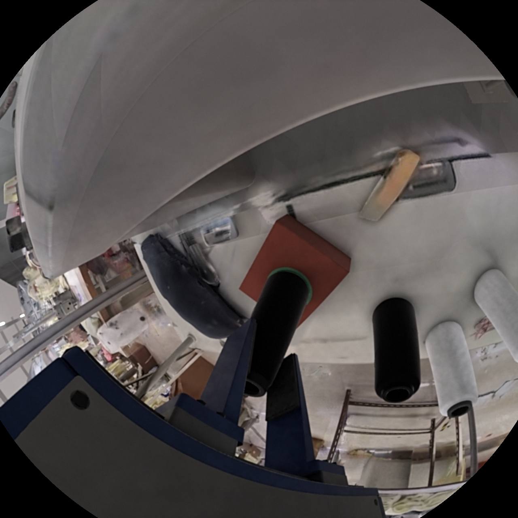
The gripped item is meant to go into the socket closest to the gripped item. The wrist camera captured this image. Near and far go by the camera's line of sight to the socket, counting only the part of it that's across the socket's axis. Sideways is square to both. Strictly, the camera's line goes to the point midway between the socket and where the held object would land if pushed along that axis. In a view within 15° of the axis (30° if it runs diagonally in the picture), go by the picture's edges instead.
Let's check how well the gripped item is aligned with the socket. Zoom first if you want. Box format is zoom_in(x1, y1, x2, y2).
zoom_in(180, 210, 380, 410)
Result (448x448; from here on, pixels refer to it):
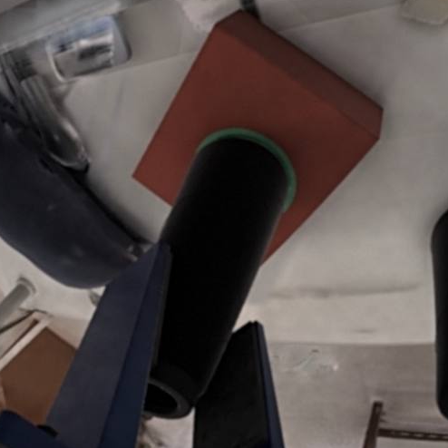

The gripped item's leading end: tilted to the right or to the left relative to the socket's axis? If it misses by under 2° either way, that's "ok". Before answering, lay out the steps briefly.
Leading end at (240, 176)
50 mm back along its center line: (209, 251)
If it were straight, that would be at (196, 242)
The difference has a component of 16.0 px to the right
At about 2.67 px/mm, that's 16.0 / 2.67 = 6.0 mm
Its back end leans asin(6.0 / 50) = 7° that way, so its leading end points to the left
Final answer: Left

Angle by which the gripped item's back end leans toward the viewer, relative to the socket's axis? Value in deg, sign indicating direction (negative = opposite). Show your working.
Leading end at (240, 176)
50 mm back along its center line: (209, 251)
If it were straight, that would be at (196, 242)
The difference has a component of 0.0 px toward the viewer
At about 1.85 px/mm, that's 0.0 / 1.85 = 0.0 mm
Its back end leans asin(0.0 / 50) = 0° that way
Final answer: 0

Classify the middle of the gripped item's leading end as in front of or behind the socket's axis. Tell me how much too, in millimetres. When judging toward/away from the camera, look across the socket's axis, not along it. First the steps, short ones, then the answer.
Leading end at (240, 176), socket at (243, 178)
Gap along the axis ≈ 10.1 mm
Pushed straight in, it lands at (247, 165)
Its miss has a component of 13.1 px toward the viewer
Scale that way ≈ 1.71 px/mm
Offset = 13.1 / 1.71 = 7.7 mm
Final answer: In front, 7.7 mm
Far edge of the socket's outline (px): (222, 209)
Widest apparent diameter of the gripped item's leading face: 95 px
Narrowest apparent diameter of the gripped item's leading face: 76 px
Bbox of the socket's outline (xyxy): [198, 134, 290, 218]
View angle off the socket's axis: 37°
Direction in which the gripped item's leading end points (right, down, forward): [0.34, -0.44, 0.83]
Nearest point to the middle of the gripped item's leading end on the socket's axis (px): (236, 189)
